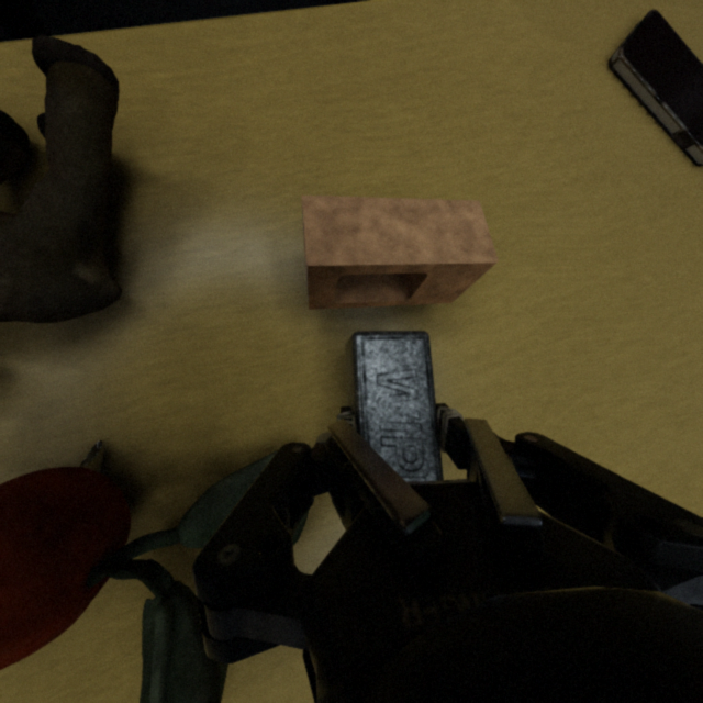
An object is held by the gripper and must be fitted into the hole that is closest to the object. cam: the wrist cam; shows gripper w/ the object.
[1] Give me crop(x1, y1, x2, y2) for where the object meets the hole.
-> crop(230, 210, 510, 490)
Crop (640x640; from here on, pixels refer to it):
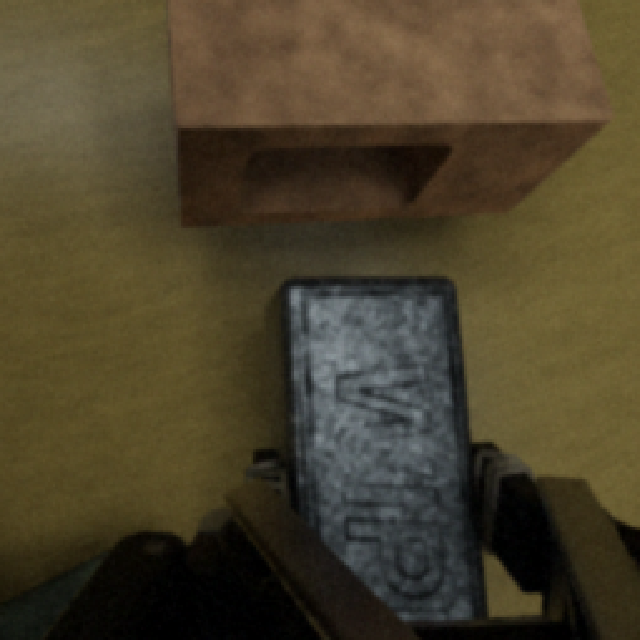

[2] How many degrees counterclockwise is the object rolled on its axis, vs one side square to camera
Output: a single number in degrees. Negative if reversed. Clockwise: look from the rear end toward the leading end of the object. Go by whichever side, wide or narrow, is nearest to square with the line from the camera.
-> -19
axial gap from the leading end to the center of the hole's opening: 2.29 cm
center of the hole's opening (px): (339, 181)

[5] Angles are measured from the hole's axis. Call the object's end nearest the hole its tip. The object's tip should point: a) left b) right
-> a
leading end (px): (354, 286)

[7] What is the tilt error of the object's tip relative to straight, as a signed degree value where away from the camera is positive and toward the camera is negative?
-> -6°

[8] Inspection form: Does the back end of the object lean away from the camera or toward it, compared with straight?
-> The back end leans 6° away from the camera.
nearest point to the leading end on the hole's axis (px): (352, 261)
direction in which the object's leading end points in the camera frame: [-0.05, -0.99, 0.15]
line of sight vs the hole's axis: 62°

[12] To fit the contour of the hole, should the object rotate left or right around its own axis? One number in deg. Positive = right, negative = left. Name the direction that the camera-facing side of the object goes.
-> -2

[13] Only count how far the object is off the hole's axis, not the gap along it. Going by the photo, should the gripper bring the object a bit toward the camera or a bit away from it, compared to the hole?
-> A bit toward the camera, 21.0 mm.
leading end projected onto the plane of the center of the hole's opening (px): (343, 215)
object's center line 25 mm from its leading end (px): (361, 371)
